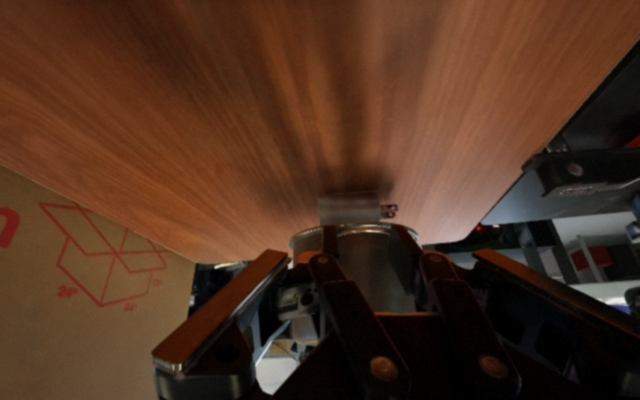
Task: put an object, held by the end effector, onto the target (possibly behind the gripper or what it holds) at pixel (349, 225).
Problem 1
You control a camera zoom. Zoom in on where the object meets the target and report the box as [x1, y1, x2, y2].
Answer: [260, 130, 440, 310]
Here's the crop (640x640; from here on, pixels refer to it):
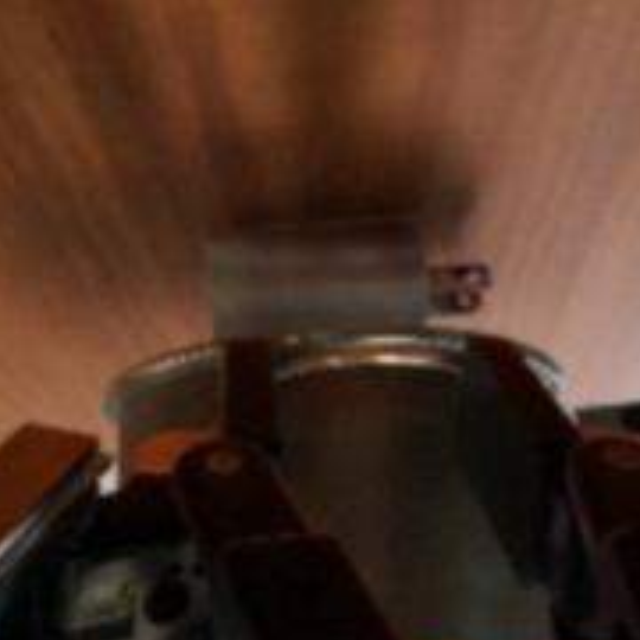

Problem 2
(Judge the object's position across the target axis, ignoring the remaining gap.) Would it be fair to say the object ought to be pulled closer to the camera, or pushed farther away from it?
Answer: pushed

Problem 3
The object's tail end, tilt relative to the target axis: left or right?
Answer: left

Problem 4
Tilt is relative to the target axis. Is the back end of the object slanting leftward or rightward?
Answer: It slants leftward.

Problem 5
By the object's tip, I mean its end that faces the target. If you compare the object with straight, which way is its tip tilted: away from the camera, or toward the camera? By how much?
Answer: Toward the camera, 4.4 degrees

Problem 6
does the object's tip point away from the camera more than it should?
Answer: no
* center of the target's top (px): (318, 340)
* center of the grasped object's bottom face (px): (327, 395)
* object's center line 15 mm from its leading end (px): (332, 465)
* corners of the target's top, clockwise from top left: (208, 321), (433, 305), (417, 356), (217, 371)
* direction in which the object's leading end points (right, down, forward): [-0.03, -0.92, 0.39]
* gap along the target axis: 15 mm
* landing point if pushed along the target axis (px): (320, 329)
